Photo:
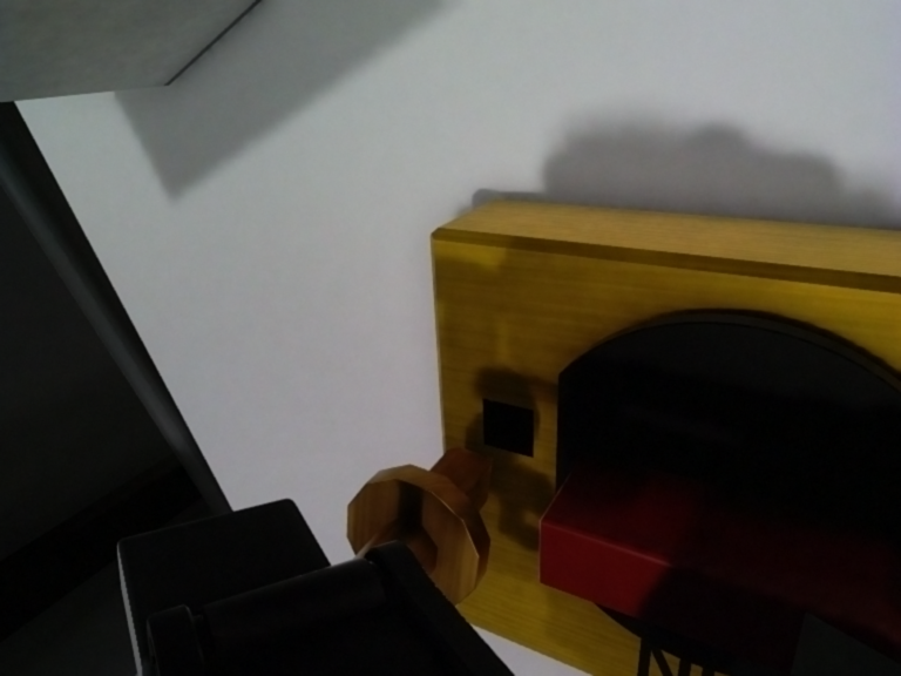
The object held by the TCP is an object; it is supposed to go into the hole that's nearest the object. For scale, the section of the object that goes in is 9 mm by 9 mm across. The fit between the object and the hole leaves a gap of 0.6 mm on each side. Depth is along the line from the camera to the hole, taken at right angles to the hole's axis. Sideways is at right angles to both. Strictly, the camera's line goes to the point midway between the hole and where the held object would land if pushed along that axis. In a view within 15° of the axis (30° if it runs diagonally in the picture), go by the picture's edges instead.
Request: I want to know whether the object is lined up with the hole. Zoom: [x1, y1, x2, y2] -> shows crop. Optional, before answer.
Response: [280, 380, 540, 640]
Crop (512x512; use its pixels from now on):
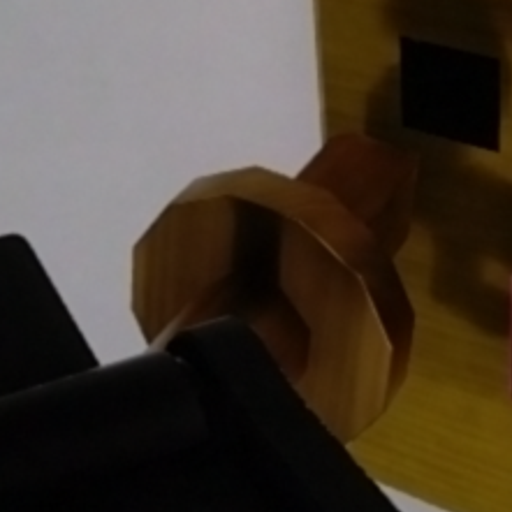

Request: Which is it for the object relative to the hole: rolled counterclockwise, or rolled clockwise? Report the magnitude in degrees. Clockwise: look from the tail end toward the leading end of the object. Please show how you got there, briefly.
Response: Across its leading end, its midline runs from (346, 159) to (419, 184)
Matched to the hole, that would run from (346, 163) to (420, 180)
So it's rolled about 6° clockwise
Answer: Clockwise, 6 degrees

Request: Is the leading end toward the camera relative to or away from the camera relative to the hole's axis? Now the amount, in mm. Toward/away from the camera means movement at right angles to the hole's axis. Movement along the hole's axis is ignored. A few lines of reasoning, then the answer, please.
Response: Leading end at (382, 171), hole at (449, 94)
Gap along the axis ≈ 15.4 mm
Pushed straight in, it lands at (447, 95)
Its miss has a component of 2.2 px away from the camera
Scale that way ≈ 7.0 px/mm
Offset = 2.2 / 7.0 = 0.3 mm
Answer: Away, 0.3 mm

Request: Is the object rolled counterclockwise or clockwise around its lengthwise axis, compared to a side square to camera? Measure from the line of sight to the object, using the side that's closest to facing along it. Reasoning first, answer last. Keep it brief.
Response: Across its leading end, its midline runs from (346, 159) to (419, 184)
Square to the camera, that would run from (351, 145) to (413, 198)
So it's rolled about 27° counterclockwise
Answer: Counterclockwise

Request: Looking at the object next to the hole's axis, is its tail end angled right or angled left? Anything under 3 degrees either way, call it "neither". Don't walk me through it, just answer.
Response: neither

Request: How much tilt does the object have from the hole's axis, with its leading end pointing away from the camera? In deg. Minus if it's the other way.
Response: 7

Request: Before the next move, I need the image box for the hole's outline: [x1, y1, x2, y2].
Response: [404, 41, 495, 147]

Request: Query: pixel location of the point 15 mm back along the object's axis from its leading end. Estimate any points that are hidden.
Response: (317, 251)

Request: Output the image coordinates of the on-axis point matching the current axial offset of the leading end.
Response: (384, 170)
